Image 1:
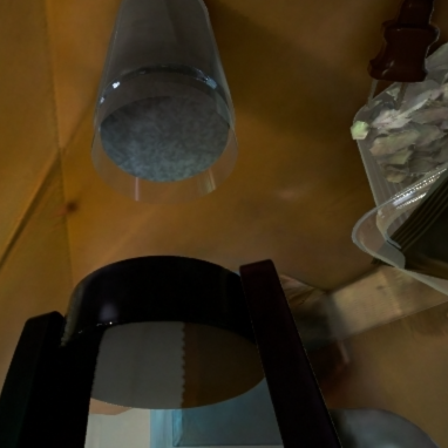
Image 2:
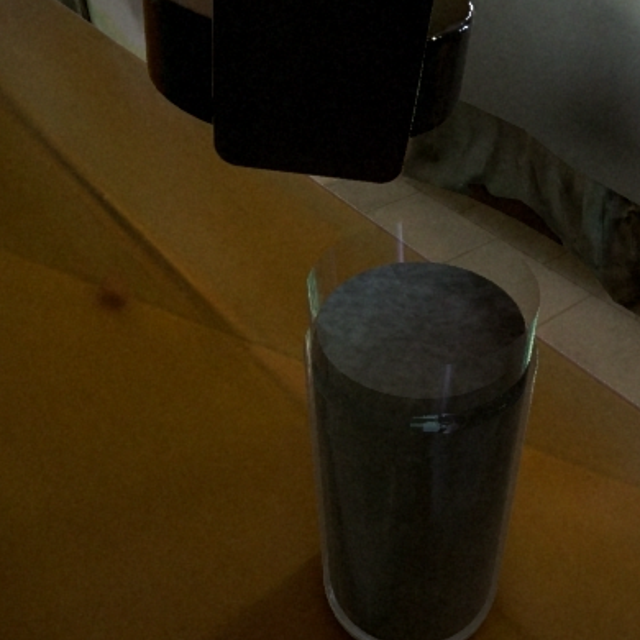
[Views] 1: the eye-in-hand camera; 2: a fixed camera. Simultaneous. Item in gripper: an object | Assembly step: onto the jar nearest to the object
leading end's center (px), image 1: (163, 313)
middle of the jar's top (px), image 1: (164, 138)
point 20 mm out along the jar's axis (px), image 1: (165, 191)
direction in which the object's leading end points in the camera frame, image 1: [-0.01, -0.61, 0.79]
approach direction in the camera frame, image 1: [-0.03, -0.70, 0.71]
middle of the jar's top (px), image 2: (421, 322)
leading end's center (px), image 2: (308, 74)
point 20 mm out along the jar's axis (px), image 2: (425, 226)
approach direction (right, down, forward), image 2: [-0.02, 0.78, 0.62]
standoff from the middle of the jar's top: 0.042 m
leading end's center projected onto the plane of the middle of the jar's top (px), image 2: (323, 298)
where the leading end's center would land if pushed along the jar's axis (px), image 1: (162, 183)
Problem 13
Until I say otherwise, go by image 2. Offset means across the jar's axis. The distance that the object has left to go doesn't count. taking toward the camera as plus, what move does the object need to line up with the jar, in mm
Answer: +7 mm
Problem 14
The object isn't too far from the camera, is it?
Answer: Yes, it is.
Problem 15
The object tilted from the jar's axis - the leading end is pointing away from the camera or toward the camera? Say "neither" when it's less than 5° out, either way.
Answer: neither
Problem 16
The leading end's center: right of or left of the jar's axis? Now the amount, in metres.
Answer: 0.017 m left
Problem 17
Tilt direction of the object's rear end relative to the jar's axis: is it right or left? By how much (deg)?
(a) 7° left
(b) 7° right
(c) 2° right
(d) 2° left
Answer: b
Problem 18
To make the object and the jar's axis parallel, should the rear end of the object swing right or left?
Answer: left
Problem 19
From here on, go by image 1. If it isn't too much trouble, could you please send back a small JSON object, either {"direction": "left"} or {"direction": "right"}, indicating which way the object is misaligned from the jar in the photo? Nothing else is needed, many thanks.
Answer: {"direction": "left"}
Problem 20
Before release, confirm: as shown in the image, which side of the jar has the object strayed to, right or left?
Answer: Left
